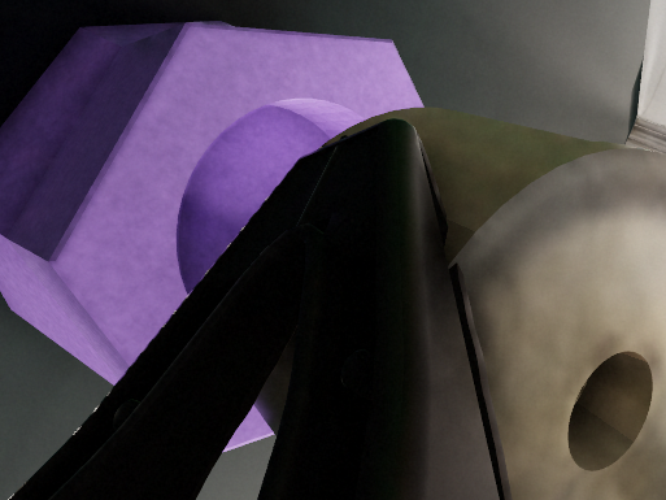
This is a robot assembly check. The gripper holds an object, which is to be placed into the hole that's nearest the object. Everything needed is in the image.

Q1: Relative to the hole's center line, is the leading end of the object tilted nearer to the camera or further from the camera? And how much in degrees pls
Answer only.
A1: Further, 2 degrees

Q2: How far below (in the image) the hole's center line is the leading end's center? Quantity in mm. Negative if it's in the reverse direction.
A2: 5.8

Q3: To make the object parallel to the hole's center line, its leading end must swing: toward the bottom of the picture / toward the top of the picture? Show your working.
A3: Leading end at (412, 285)
30 mm back along its center line: (566, 382)
If it were straight, that would be at (587, 327)
The difference has a component of 57.6 px toward the bottom of the picture
At about 9.87 px/mm, that's 57.6 / 9.87 = 5.8 mm
Its rear end leans asin(5.8 / 30) = 11° that way, so its leading end points toward the top of the picture
Answer: Down

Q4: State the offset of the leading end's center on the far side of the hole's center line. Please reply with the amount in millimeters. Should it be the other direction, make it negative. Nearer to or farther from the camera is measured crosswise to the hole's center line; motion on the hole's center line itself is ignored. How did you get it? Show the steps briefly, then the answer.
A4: Leading end at (412, 285), hole at (308, 227)
Gap along the axis ≈ 44.6 mm
Pushed straight in, it lands at (266, 250)
Its miss has a component of 36.0 px nearer to the camera
Scale that way ≈ 4.69 px/mm
Offset = 36.0 / 4.69 = 7.7 mm
Answer: -7.7

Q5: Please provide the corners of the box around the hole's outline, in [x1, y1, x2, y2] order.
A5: [176, 98, 411, 359]

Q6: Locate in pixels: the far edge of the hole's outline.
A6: (407, 249)

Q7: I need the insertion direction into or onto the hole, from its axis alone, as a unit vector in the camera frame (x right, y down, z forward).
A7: [-0.67, 0.01, 0.74]

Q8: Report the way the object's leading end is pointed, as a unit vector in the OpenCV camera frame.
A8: [-0.59, -0.17, 0.79]
